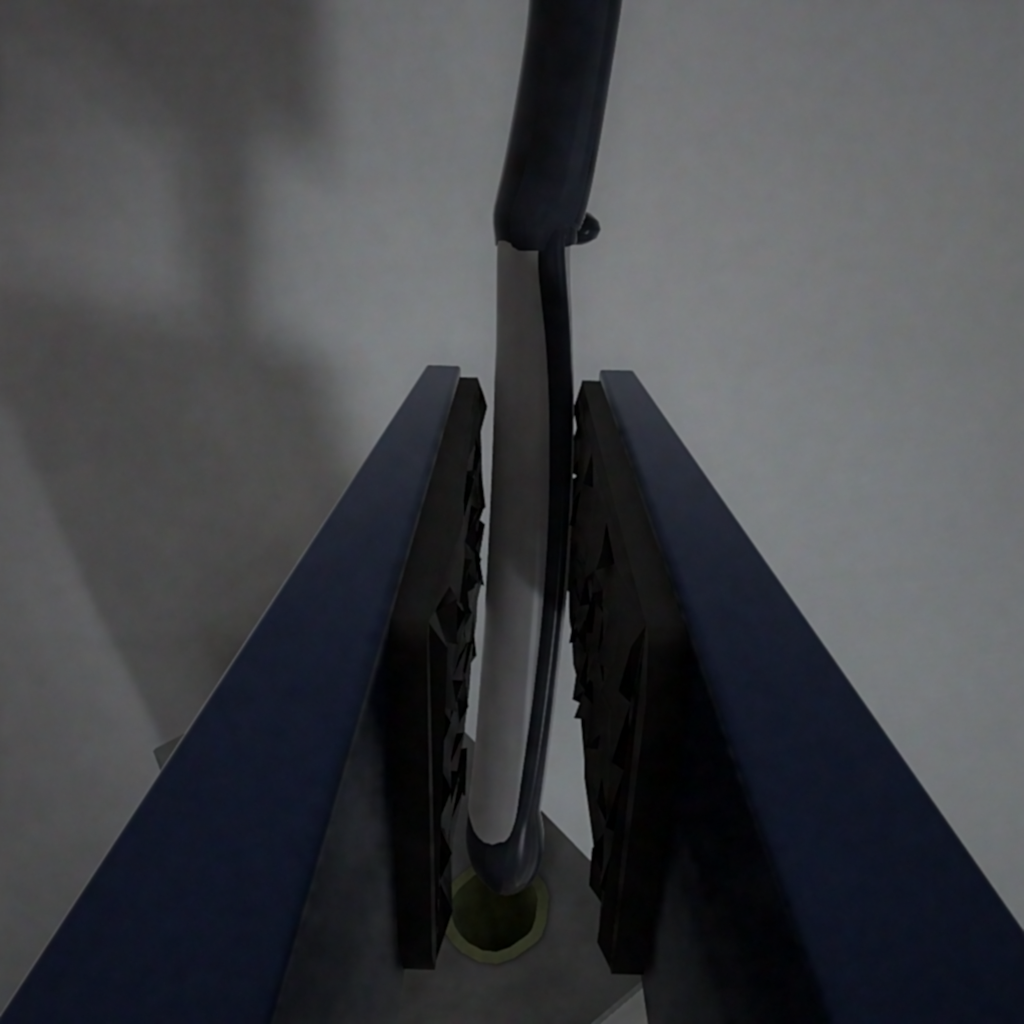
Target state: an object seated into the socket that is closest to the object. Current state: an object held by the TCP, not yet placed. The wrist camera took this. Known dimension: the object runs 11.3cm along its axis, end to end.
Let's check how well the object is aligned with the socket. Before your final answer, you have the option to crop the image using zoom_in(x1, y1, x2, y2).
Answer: zoom_in(300, 530, 740, 970)
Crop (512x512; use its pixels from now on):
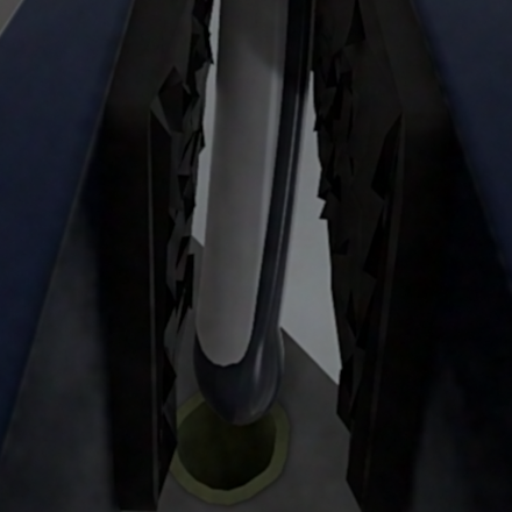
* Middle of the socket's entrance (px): (226, 439)
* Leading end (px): (235, 397)
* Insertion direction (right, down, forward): [0.17, 0.87, 0.46]
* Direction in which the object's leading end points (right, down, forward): [-0.05, 0.91, 0.41]
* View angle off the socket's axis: 37°
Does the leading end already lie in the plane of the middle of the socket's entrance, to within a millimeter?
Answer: No
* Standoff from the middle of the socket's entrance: 7 mm
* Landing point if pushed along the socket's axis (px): (246, 437)
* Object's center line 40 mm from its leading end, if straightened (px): (164, 117)
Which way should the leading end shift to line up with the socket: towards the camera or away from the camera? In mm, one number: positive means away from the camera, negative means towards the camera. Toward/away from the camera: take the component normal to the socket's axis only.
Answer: 1
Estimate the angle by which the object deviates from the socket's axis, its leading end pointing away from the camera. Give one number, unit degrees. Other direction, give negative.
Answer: 0
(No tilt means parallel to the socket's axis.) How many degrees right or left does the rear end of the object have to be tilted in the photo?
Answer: 13° left.
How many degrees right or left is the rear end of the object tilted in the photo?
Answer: 13° right.
